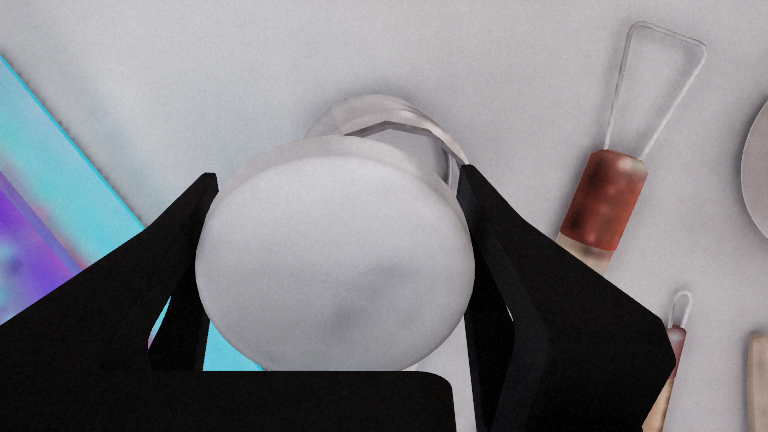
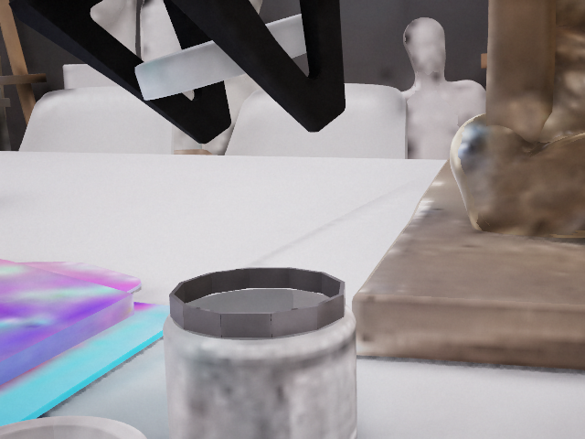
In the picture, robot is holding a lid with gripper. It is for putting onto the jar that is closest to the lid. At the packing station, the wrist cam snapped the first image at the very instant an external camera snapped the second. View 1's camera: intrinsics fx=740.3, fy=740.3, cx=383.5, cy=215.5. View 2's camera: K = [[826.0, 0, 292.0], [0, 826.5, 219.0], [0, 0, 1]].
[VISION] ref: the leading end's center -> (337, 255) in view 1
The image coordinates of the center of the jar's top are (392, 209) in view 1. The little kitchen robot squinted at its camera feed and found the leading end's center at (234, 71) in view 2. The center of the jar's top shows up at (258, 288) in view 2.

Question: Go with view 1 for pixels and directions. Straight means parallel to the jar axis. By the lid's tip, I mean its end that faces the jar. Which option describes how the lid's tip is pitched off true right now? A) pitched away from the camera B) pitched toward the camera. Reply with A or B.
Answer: B

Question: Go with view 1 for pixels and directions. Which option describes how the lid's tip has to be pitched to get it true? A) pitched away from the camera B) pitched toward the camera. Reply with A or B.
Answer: A

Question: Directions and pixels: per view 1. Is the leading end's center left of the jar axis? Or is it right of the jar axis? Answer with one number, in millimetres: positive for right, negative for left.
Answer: -18.3

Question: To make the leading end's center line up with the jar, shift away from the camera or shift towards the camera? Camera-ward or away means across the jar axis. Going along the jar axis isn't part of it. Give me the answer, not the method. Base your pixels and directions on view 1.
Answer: Away

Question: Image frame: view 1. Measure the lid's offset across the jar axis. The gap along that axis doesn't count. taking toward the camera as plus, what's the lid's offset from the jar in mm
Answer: +16.8 mm
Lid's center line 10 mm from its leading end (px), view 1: (336, 282)
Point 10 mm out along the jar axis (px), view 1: (397, 218)
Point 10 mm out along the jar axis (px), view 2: (257, 256)
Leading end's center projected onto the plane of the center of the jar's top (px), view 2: (242, 269)
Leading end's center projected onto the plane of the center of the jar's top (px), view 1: (320, 182)
